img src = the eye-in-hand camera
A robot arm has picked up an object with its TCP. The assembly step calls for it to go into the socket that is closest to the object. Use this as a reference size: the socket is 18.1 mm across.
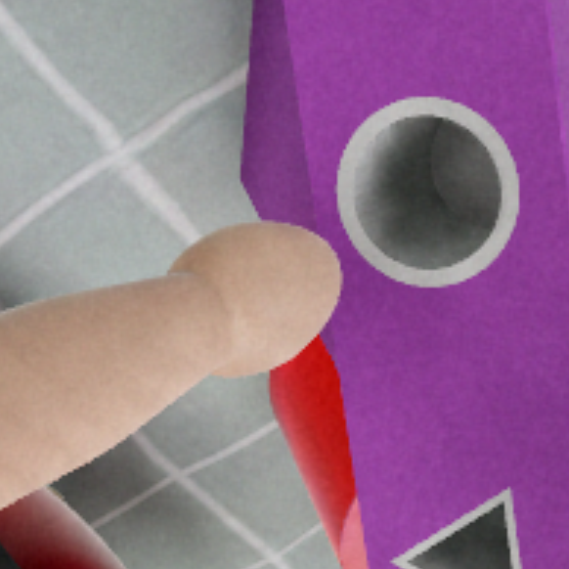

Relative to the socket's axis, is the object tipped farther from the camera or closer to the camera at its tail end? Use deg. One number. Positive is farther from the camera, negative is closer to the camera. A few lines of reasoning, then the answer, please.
If it were straight, the object would be seen about 26° from end-on
It's seen about 40° from end-on
Its tail end leans 40 - 26 = 14° farther from the camera, so its leading end points closer to the camera
Answer: 14
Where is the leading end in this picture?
(317, 266)
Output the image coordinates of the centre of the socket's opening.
(425, 193)
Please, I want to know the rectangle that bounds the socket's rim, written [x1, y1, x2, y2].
[352, 115, 501, 269]
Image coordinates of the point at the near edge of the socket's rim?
(494, 161)
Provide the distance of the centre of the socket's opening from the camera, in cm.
19.7 cm
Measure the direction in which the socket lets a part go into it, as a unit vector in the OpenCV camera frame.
[0.51, -0.26, 0.82]
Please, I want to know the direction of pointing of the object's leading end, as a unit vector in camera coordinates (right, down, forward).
[0.68, -0.32, 0.66]
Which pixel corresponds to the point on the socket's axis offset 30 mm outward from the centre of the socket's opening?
(322, 239)
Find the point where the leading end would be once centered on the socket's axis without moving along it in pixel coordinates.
(307, 245)
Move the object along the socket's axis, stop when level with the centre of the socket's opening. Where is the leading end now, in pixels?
(433, 211)
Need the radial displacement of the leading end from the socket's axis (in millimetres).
2.3
